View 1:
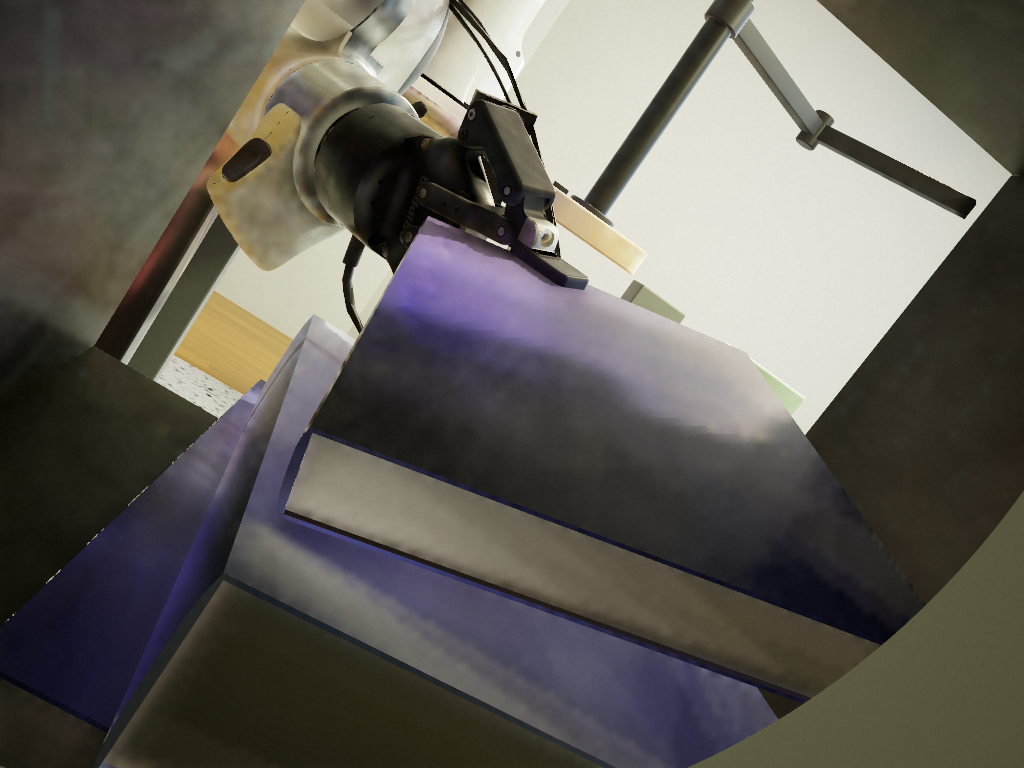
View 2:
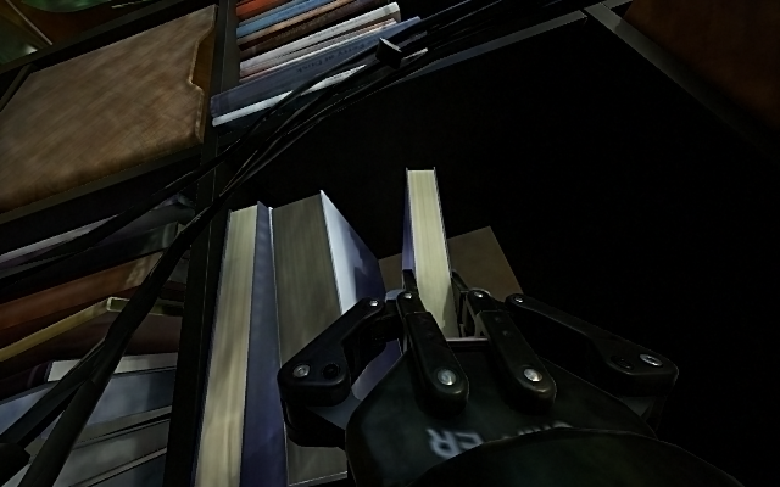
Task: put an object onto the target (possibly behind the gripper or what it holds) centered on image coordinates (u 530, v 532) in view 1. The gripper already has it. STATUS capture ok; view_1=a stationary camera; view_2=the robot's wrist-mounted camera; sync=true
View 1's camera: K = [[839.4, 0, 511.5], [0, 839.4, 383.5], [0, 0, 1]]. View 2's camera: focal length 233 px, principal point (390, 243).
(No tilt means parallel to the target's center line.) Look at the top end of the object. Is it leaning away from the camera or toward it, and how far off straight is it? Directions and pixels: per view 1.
Toward the camera, 12.9 degrees
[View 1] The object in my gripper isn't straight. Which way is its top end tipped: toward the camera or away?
Toward the camera.
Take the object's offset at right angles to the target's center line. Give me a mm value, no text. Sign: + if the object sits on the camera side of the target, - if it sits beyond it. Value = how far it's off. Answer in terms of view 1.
-14.6
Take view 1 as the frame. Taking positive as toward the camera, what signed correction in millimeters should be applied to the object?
+14.6 mm
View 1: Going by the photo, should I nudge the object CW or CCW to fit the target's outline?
Nudge it 5.8° CCW.
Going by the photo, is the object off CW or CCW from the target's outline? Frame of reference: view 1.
It's off 5.8° CW.
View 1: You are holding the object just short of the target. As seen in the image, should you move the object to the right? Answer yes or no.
Yes
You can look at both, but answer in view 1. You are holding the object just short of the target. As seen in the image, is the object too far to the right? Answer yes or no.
No
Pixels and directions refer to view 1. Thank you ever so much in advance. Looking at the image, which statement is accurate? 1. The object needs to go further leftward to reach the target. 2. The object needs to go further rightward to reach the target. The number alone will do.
2
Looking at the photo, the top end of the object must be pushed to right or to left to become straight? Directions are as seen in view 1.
right
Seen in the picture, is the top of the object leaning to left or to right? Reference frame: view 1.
left
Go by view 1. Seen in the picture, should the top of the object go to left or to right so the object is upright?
right
